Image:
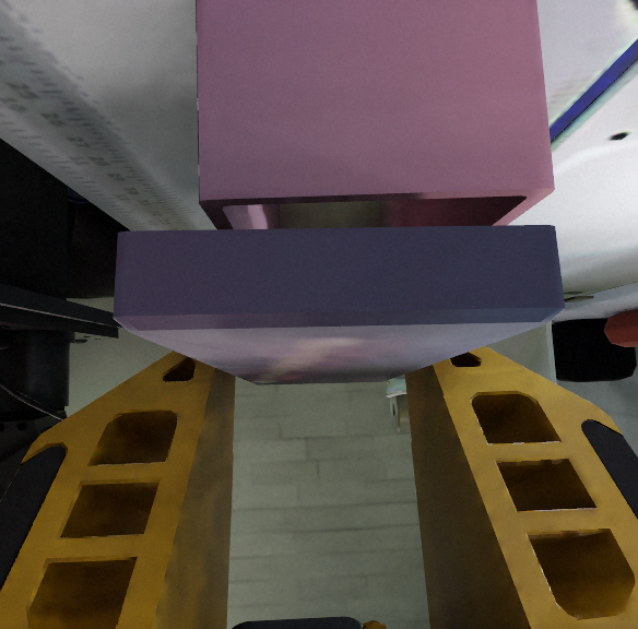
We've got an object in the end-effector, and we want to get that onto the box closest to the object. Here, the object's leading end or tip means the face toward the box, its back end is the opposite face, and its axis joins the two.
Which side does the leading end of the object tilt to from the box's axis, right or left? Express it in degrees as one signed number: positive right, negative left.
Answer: +0.9

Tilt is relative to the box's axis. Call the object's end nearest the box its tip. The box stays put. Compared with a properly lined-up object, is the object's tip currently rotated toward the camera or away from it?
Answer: The tip is rotated 4.9° away from the camera.

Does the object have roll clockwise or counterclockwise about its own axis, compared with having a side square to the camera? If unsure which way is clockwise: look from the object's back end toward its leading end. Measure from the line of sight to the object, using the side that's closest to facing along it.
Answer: clockwise

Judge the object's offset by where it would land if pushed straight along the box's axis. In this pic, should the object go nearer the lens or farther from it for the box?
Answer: Farther

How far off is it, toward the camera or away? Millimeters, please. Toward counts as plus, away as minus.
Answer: +2.2 mm

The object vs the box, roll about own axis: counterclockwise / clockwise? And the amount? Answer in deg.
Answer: clockwise, 0.3°
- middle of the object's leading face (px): (324,326)
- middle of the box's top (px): (345,282)
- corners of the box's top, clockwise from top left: (190,198), (565,186), (392,308), (274,313)
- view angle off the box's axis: 80.4°
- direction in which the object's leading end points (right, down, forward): [-0.03, -0.98, 0.19]
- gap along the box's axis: 8.2 mm
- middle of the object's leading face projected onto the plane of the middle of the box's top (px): (322,281)
